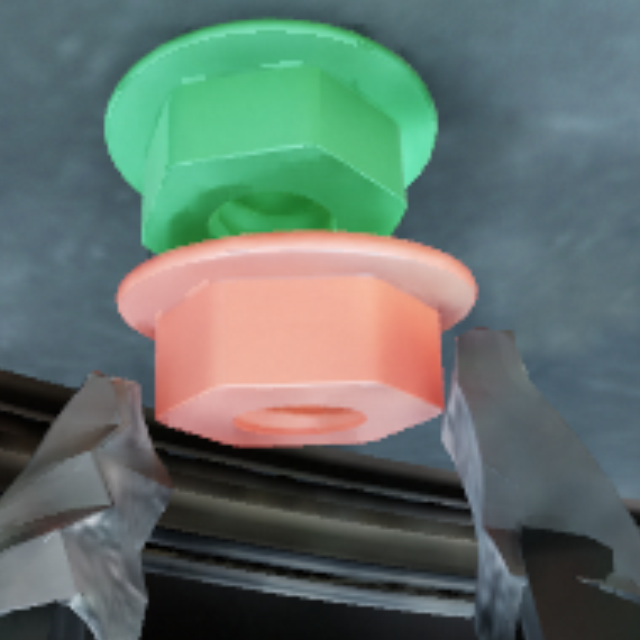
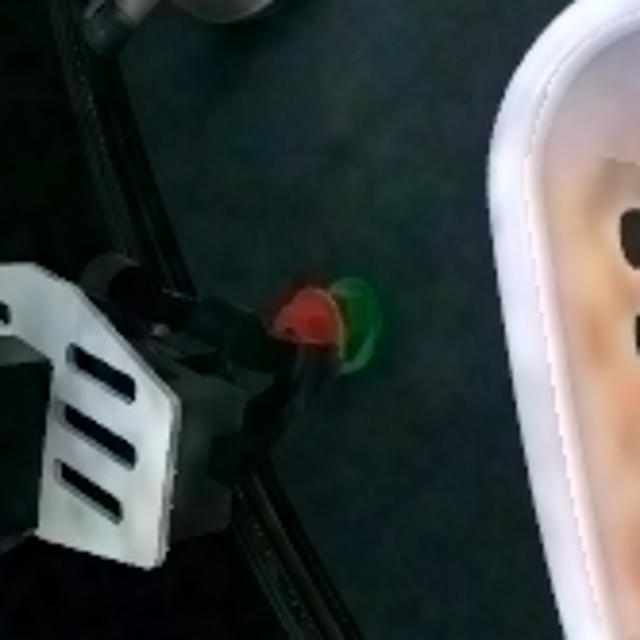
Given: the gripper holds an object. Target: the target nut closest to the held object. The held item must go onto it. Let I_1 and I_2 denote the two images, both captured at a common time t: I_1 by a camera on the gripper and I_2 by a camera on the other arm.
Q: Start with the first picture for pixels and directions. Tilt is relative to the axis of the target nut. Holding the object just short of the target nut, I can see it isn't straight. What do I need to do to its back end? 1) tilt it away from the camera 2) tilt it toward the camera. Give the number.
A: 2
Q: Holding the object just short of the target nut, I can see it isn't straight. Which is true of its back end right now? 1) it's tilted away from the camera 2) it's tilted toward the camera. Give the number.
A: 1
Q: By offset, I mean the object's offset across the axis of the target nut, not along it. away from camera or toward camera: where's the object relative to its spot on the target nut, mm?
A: away from camera, 2.1 mm
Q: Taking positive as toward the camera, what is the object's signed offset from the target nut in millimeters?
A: -2.1 mm
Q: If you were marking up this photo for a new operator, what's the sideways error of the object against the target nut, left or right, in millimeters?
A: Right, 2.4 mm
